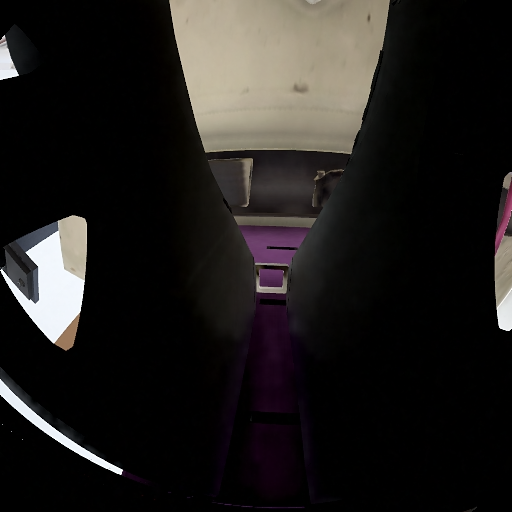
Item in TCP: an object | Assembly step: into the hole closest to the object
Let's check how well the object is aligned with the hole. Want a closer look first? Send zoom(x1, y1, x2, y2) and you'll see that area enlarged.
zoom(220, 240, 320, 340)
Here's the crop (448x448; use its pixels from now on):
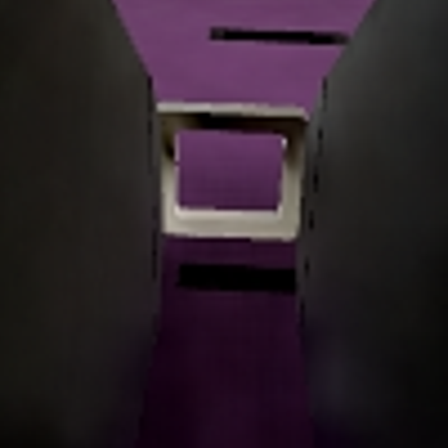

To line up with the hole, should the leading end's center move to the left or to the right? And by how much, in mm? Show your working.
Leading end at (226, 231), hole at (278, 280)
Gap along the axis ≈ 3.1 mm
Pushed straight in, it lands at (226, 257)
Its miss has a component of 53.6 px to the left
Scale that way ≈ 10.54 px/mm
Offset = 53.6 / 10.54 = 5.1 mm
Final answer: 5.1 mm right

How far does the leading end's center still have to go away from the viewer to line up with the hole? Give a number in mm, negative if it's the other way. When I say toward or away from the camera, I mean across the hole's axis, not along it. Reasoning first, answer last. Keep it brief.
Leading end at (226, 231), hole at (278, 280)
Gap along the axis ≈ 3.1 mm
Pushed straight in, it lands at (226, 257)
Its miss has a component of 19.8 px away from the viewer
Scale that way ≈ 6.72 px/mm
Offset = 19.8 / 6.72 = 2.9 mm
Final answer: -2.9

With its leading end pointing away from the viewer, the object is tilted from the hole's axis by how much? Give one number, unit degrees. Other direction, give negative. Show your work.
Leading end at (226, 231)
10 mm back along its center line: (230, 141)
If it were straight, that would be at (230, 143)
The difference has a component of 1.7 px away from the viewer
At about 6.09 px/mm, that's 1.7 / 6.09 = 0.3 mm
Its back end leans asin(0.3 / 10) = 2° that way, so its leading end points toward the viewer
Final answer: -2

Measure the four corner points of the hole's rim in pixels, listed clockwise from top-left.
(199, 266), (357, 273), (359, 293), (196, 286)

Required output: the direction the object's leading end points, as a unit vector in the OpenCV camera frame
[0.00, 0.89, 0.46]
